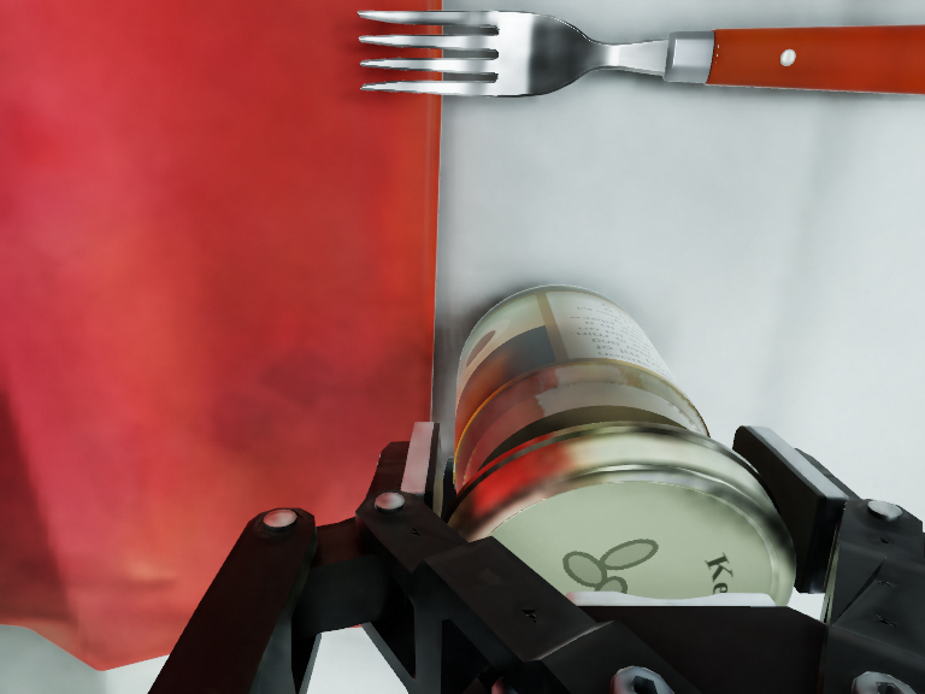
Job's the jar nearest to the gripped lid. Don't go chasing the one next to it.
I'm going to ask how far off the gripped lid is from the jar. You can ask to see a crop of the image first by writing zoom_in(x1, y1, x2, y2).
zoom_in(340, 194, 840, 694)
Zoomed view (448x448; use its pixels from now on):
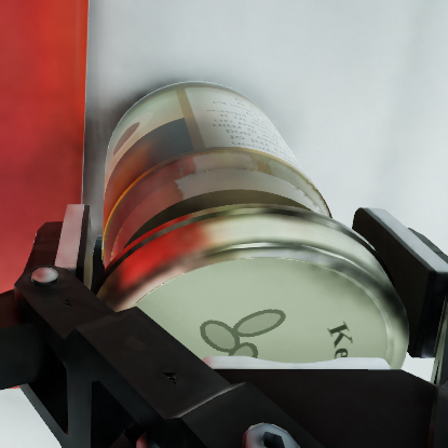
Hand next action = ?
Swing the gripped lid's tail end 6° to the near side, pivoting on its leading end. Shift the gripped lid 6 mm to the far side. Then slide it straight on.
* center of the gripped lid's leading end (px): (236, 326)
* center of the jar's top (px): (229, 294)
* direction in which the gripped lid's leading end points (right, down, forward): [0.00, -0.49, 0.87]
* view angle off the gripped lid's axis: 49°
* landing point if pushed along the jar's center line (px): (222, 277)
